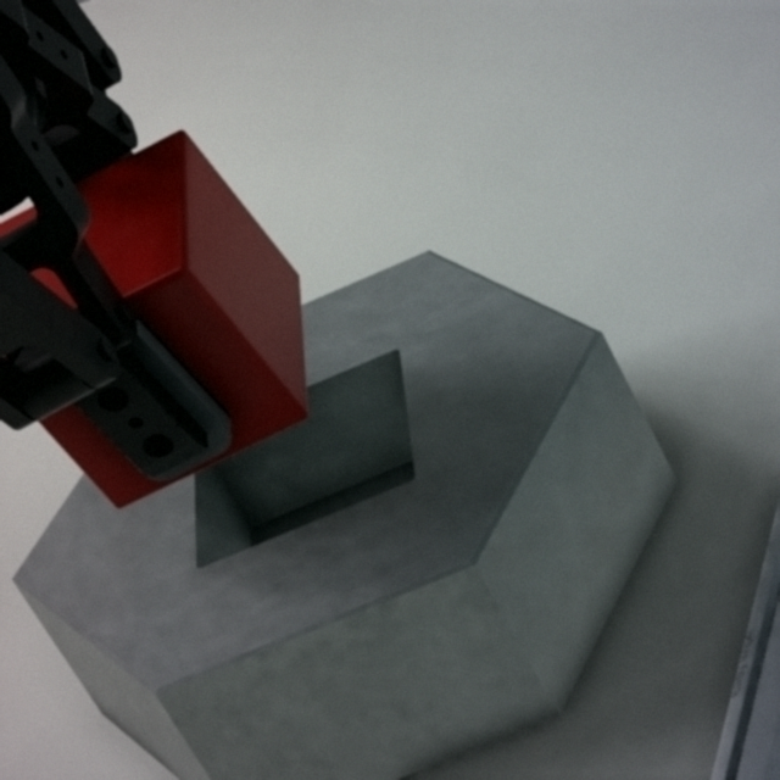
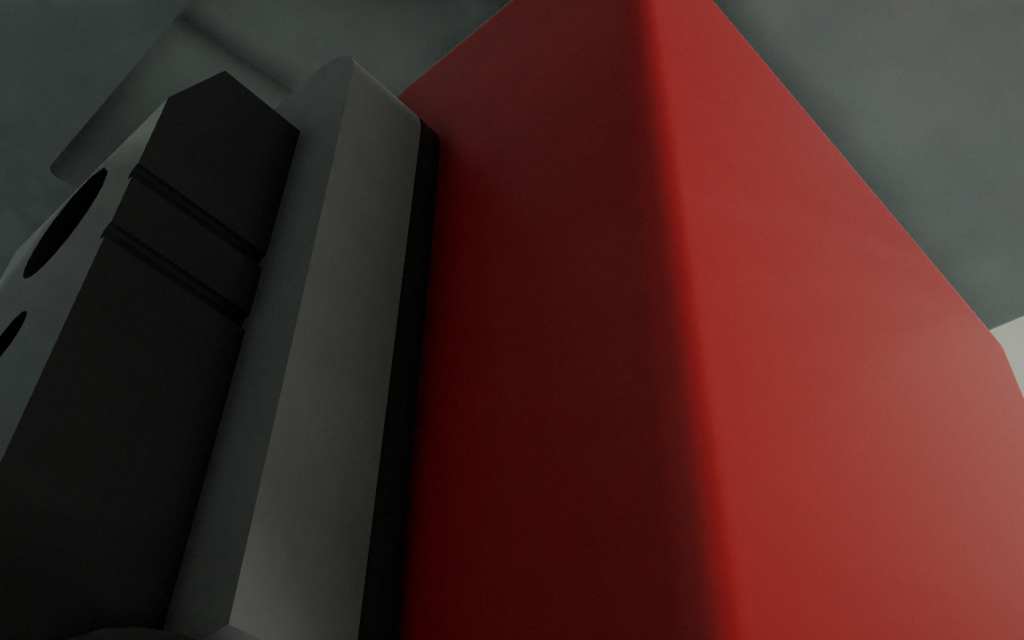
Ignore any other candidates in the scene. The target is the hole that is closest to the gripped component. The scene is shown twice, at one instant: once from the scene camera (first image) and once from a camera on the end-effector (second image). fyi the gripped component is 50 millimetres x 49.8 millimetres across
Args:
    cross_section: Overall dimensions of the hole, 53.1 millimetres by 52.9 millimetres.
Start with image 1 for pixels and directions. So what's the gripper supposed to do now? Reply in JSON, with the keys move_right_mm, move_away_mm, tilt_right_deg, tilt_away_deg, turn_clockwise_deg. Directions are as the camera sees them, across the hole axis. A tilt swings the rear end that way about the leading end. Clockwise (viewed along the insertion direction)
{"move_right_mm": 9.9, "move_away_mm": -10.2, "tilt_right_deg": 8, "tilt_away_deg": 5, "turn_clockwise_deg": -4}
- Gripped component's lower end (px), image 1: (211, 392)
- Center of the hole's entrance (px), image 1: (300, 456)
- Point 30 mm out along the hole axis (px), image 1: (241, 355)
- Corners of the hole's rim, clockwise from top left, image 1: (193, 434), (399, 347), (415, 479), (196, 569)
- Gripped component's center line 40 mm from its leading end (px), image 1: (112, 275)
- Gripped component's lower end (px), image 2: (576, 321)
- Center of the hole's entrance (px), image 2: (429, 171)
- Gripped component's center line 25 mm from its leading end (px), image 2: (582, 596)
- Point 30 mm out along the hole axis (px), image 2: (403, 446)
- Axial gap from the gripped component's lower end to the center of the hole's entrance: 20.1 mm
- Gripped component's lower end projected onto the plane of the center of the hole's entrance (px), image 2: (573, 145)
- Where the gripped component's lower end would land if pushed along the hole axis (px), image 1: (250, 458)
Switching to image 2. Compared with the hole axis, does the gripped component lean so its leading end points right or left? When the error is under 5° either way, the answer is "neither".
neither
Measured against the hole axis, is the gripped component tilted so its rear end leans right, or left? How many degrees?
Left, 0.8°
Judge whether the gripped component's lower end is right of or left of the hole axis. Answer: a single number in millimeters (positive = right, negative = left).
13.6
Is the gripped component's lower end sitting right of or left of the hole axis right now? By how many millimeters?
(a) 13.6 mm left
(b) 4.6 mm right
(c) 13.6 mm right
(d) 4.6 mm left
c
